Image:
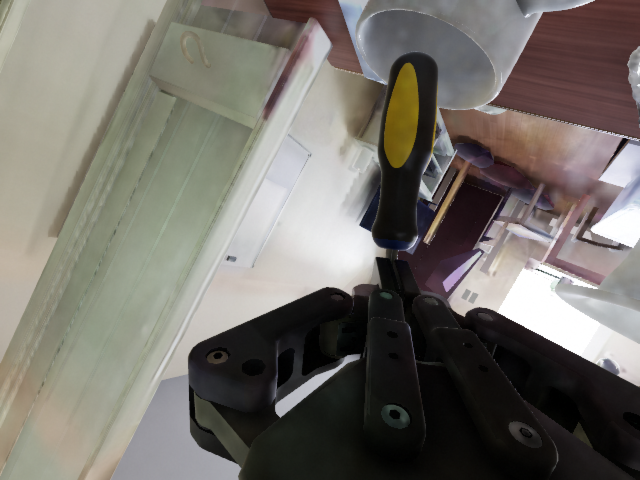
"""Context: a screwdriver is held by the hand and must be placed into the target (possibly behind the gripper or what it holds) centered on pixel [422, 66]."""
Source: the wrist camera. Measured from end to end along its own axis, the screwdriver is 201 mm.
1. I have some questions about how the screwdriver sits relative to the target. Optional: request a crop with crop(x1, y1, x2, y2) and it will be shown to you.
crop(290, 0, 630, 340)
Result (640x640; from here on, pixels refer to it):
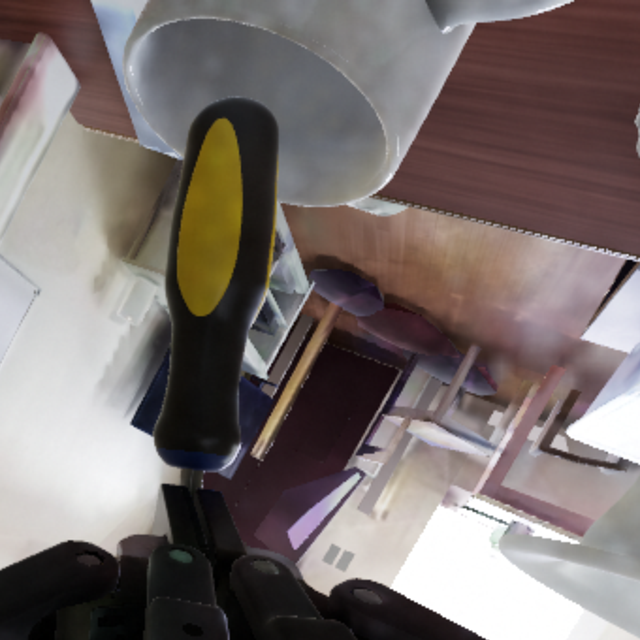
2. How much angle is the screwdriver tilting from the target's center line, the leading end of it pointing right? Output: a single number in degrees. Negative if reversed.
-21
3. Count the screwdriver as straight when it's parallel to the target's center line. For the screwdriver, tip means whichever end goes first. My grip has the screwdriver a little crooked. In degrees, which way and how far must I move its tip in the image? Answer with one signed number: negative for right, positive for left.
-21°
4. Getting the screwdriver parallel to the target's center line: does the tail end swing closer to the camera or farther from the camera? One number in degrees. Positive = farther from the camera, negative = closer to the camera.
5
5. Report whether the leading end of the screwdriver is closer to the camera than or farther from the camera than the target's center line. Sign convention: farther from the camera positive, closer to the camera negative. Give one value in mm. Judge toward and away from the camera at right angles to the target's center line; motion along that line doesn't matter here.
-7
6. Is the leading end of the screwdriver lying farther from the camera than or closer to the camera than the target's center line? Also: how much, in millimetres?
closer, 7 mm
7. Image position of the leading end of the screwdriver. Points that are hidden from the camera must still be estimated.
(235, 111)
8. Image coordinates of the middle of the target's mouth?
(250, 125)
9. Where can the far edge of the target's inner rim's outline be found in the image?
(221, 177)
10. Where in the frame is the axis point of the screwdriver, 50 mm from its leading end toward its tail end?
(213, 291)
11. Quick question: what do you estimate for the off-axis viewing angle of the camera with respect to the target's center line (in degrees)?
63°
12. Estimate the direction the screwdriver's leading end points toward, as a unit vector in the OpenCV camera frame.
[0.12, -0.99, 0.02]
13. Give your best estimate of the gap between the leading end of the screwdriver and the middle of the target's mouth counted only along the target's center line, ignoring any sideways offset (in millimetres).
2 mm
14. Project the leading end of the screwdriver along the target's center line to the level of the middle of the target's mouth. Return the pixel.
(239, 103)
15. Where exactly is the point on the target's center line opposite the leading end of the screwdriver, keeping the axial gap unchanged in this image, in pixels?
(246, 132)
